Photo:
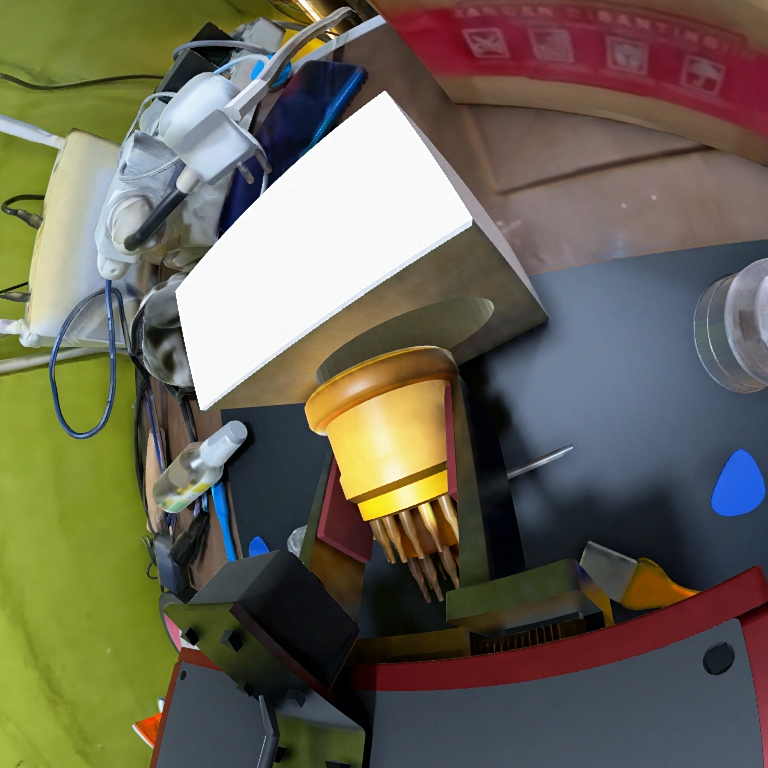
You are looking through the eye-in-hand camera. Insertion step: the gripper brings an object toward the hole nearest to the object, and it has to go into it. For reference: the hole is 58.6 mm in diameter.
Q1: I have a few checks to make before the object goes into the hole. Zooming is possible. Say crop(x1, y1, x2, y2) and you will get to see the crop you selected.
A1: crop(110, 260, 520, 670)
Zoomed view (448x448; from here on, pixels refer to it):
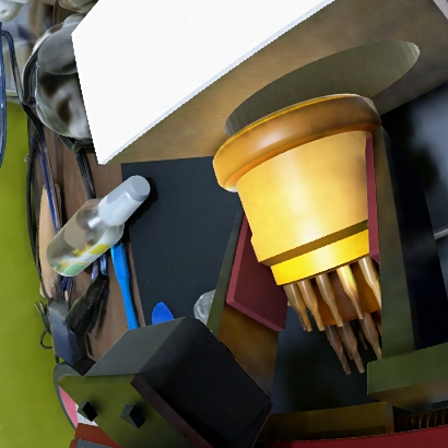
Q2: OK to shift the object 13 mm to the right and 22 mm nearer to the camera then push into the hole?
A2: Not yet. Swing the object's tail end 4° further from the camera, pivoting on its leading end. Then make that move, and push it straight in.
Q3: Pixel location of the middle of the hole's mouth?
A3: (324, 95)
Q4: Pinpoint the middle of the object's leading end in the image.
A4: (292, 132)
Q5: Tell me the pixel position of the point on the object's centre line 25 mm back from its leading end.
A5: (320, 203)
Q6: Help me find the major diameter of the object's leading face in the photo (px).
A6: 167
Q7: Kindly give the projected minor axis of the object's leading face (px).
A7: 48
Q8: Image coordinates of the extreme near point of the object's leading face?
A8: (277, 108)
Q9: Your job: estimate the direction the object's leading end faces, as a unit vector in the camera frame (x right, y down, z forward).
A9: [-0.35, -0.90, 0.26]
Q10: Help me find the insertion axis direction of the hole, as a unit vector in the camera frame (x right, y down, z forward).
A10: [-0.36, -0.91, 0.20]
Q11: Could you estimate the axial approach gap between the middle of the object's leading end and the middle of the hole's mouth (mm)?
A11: 2
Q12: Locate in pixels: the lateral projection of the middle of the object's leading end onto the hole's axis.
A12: (326, 101)
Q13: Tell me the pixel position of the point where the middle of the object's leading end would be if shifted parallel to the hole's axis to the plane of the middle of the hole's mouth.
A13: (290, 127)
